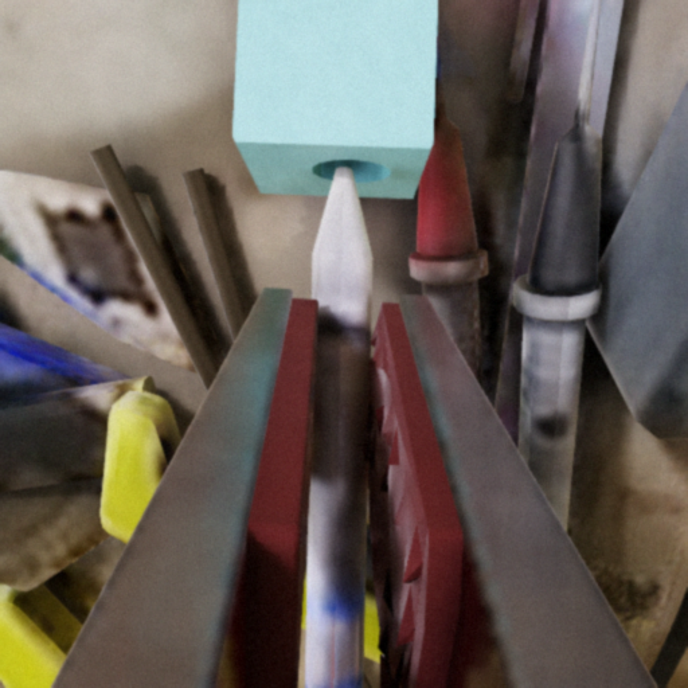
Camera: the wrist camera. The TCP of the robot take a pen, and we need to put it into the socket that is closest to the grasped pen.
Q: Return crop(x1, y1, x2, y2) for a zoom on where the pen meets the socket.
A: crop(150, 30, 500, 380)
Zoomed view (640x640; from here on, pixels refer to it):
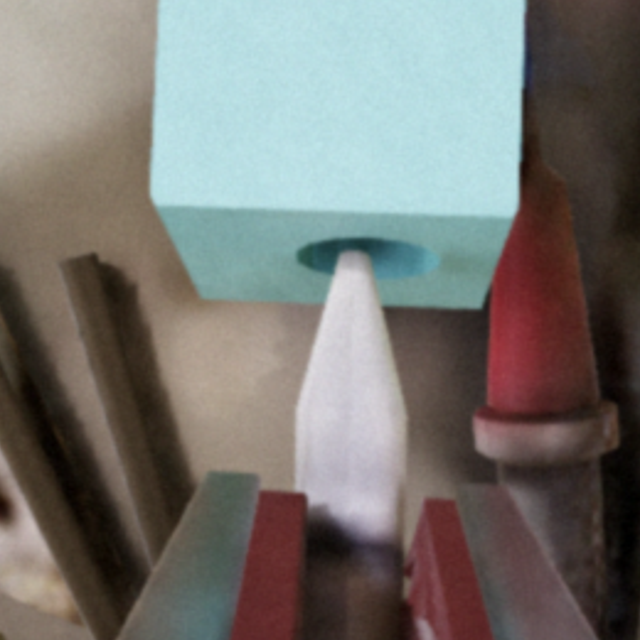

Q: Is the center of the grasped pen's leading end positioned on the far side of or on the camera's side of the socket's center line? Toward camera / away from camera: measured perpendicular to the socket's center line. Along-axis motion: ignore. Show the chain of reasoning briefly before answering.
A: Leading end at (354, 251), socket at (367, 259)
Gap along the axis ≈ 0.4 mm
Pushed straight in, it lands at (355, 245)
Its miss has a component of 13.8 px towards the camera
Scale that way ≈ 4.62 px/mm
Offset = 13.8 / 4.62 = 3.0 mm
Answer: camera's side

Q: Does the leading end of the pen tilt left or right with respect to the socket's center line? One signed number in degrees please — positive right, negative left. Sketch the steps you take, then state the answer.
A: Leading end at (354, 251)
20 mm back along its center line: (348, 555)
If it were straight, that would be at (343, 555)
The difference has a component of 5.2 px right
At about 15.28 px/mm, that's 5.2 / 15.28 = 0.3 mm
Its back end leans asin(0.3 / 20) = 1° that way, so its leading end points left
Answer: -1

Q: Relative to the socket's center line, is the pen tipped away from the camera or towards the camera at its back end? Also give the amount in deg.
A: away, 6°

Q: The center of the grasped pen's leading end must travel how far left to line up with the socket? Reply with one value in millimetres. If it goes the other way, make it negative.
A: -0.9

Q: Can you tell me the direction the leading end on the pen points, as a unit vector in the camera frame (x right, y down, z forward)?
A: [0.02, -1.00, -0.06]

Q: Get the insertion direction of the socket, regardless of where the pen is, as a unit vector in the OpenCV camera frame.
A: [0.04, -1.00, 0.04]

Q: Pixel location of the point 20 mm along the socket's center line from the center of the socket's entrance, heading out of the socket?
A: (356, 552)

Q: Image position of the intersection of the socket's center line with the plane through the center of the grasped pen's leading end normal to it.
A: (367, 265)

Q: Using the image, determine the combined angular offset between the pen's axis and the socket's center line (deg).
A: 6°
